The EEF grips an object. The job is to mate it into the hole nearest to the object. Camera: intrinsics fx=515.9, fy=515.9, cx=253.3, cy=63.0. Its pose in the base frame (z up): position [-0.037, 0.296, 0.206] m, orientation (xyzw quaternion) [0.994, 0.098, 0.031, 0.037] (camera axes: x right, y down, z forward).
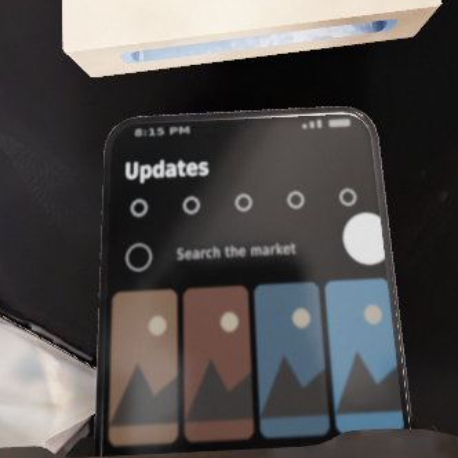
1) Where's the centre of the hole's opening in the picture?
x=260, y=41

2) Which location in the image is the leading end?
x=240, y=112

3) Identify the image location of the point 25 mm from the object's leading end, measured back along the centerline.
x=244, y=203

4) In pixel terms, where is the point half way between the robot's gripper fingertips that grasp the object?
x=249, y=449

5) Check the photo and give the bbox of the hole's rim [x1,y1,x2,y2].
[128, 19, 389, 62]

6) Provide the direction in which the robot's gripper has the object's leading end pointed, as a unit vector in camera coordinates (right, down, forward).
[-0.05, -0.96, 0.29]

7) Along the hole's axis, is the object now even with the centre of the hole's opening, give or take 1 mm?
no

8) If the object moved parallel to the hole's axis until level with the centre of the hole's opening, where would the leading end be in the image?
x=231, y=43

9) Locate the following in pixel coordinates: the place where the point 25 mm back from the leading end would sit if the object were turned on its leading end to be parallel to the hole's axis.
x=252, y=203

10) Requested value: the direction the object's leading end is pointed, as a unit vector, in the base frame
[-0.21, 0.91, -0.36]

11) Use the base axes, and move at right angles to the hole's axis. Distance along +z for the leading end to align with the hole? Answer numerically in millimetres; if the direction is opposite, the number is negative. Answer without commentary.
-1.6

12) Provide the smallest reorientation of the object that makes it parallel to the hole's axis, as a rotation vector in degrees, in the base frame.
[-2, 1, 4]

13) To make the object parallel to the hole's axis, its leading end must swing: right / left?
left

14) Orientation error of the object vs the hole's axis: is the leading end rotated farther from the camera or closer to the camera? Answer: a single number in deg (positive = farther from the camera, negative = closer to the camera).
-1

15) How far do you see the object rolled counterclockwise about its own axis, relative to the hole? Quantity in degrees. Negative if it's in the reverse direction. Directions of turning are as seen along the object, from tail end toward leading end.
+1
